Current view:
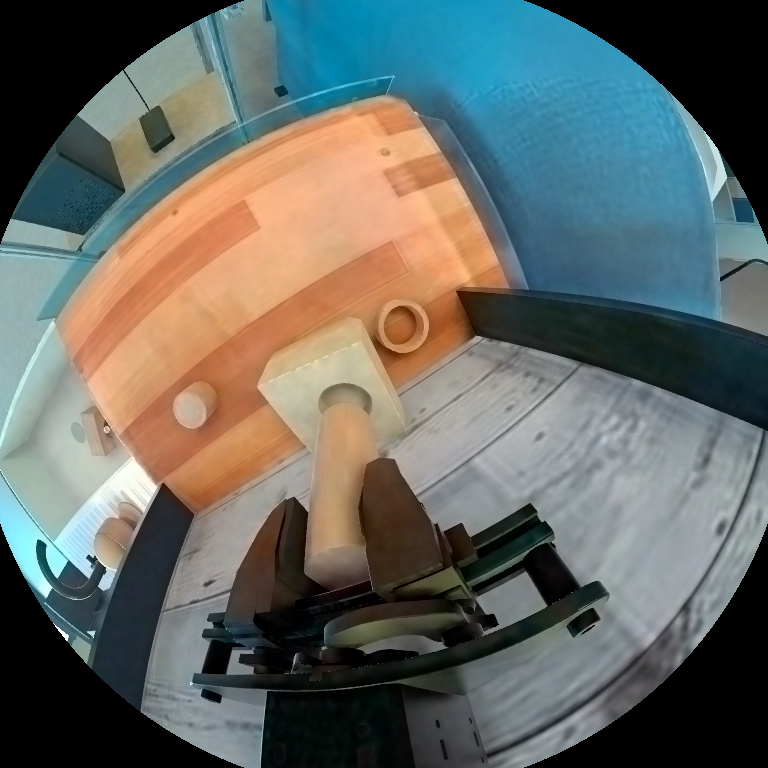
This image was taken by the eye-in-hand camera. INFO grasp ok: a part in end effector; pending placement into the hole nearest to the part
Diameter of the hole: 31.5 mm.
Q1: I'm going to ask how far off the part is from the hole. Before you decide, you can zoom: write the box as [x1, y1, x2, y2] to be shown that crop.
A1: [170, 340, 500, 670]
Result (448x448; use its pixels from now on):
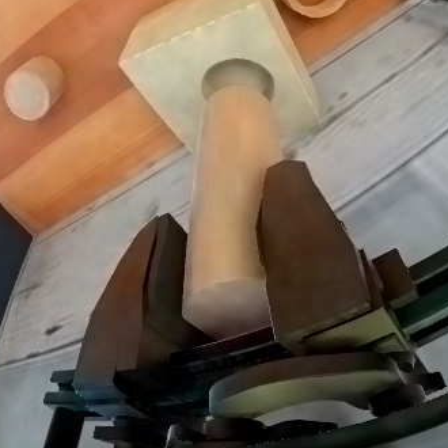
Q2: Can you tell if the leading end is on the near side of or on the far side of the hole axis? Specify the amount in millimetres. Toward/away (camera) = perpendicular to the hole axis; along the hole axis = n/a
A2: 3 mm to the far side
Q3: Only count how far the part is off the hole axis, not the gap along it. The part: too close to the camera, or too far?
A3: Too far
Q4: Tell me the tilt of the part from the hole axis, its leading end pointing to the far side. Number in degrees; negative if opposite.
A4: 16
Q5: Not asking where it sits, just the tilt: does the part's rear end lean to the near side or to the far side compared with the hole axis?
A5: Near side
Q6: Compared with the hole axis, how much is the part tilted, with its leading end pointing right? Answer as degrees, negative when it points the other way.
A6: -2
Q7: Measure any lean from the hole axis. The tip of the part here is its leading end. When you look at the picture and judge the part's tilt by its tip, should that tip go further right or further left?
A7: The tip should go further right.
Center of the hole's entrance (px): (237, 88)
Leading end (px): (237, 118)
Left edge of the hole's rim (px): (200, 87)
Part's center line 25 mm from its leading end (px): (239, 153)
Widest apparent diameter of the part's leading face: 72 px
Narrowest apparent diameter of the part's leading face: 63 px
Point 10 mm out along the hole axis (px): (237, 104)
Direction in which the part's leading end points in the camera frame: [-0.14, -0.34, 0.93]
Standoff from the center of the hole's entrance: 14 mm
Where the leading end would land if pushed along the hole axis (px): (238, 94)
